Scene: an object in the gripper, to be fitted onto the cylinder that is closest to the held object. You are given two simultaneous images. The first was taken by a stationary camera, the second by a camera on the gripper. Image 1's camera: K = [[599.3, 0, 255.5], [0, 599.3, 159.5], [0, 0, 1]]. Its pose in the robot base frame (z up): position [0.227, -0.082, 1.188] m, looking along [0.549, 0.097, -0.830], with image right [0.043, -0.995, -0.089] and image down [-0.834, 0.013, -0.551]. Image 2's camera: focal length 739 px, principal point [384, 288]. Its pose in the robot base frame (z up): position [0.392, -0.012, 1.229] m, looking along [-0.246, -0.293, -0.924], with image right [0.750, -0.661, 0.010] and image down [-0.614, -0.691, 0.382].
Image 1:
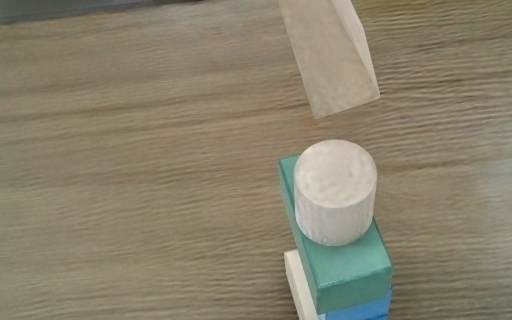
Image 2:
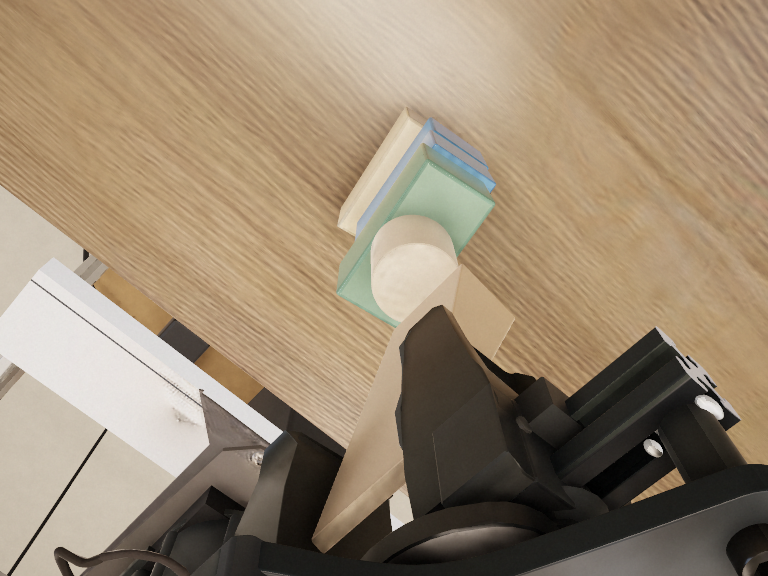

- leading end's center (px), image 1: [338, 75]
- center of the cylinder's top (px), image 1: [335, 171]
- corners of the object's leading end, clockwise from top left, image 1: [303, 50], [359, 32], [376, 103], [315, 120]
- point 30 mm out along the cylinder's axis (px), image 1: [337, 120]
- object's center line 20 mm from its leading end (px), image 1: [321, 35]
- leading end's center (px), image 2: [451, 321]
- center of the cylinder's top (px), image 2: [416, 285]
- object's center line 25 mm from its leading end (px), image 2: [436, 351]
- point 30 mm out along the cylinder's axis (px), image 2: [422, 324]
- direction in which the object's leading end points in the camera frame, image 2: [0.23, -0.24, 0.94]
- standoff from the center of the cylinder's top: 40.3 mm
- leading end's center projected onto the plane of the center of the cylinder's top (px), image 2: [439, 268]
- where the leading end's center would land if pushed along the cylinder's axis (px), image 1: [335, 149]
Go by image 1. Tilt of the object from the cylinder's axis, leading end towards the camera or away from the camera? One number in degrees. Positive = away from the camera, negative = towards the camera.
+6
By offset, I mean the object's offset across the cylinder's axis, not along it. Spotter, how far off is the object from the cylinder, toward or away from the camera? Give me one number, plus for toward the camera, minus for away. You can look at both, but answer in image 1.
-9.4 mm
